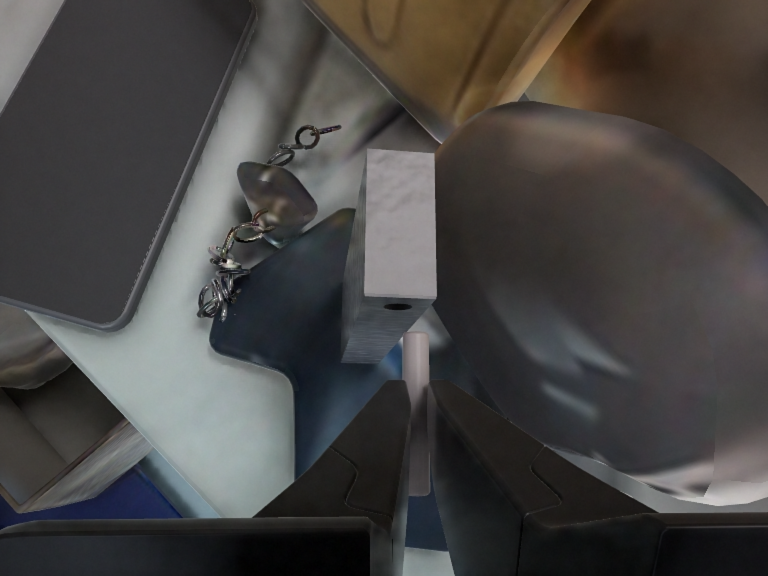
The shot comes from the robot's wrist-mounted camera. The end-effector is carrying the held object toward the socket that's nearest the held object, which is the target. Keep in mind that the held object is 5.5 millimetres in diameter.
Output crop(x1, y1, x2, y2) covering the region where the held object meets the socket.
crop(320, 260, 580, 520)
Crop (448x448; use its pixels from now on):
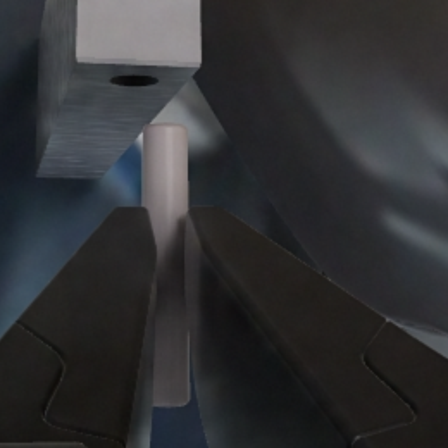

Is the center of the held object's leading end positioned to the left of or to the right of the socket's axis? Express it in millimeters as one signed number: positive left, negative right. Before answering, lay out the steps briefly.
Leading end at (164, 124), socket at (134, 80)
Gap along the axis ≈ 5.1 mm
Pushed straight in, it lands at (164, 84)
Its miss has a component of 30.5 px right
Scale that way ≈ 8.04 px/mm
Offset = 30.5 / 8.04 = 3.8 mm
Answer: -3.8

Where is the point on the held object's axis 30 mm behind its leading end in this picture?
(165, 378)

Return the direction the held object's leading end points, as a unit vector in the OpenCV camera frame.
[0.01, -0.98, 0.19]

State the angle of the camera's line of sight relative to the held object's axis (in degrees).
84 degrees

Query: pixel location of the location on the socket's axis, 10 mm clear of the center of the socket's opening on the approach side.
(133, 161)
